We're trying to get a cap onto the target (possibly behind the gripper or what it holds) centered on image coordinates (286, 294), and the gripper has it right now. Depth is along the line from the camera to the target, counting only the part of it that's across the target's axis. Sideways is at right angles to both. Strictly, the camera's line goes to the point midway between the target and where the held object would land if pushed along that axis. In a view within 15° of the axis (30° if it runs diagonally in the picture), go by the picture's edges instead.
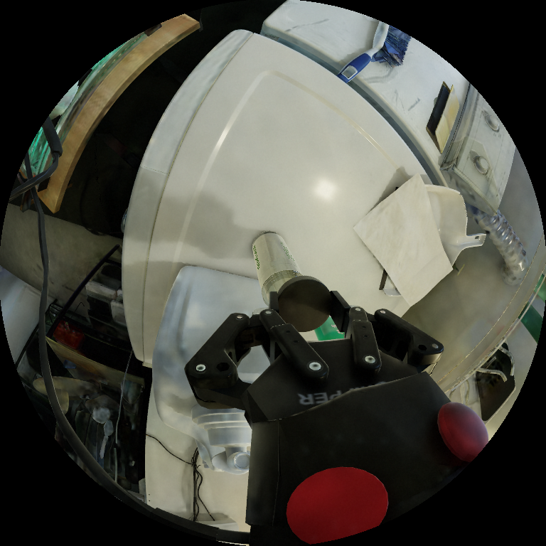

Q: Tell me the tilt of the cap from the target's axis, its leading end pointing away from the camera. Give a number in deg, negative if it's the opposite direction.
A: 23
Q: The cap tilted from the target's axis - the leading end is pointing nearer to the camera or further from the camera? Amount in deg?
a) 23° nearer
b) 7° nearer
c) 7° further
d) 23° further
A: d
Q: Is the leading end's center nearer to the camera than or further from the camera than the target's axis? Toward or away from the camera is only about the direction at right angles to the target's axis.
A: Further
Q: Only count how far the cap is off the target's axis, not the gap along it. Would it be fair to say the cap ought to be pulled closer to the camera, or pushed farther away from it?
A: pulled
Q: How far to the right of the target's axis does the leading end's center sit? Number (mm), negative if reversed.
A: 11.6
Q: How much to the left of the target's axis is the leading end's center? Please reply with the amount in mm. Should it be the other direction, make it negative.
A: -11.6
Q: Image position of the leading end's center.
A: (302, 302)
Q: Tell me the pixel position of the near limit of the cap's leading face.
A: (292, 277)
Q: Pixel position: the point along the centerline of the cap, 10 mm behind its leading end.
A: (304, 306)
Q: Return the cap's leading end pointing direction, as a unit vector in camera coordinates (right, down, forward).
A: [-0.04, -0.22, 0.97]
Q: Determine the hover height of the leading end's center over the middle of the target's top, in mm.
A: 12.6
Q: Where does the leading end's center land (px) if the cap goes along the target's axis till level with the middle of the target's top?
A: (298, 293)
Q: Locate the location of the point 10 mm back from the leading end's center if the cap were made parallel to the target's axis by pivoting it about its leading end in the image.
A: (305, 309)
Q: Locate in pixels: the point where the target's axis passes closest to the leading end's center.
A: (289, 303)
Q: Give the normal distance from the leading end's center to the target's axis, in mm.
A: 12.5
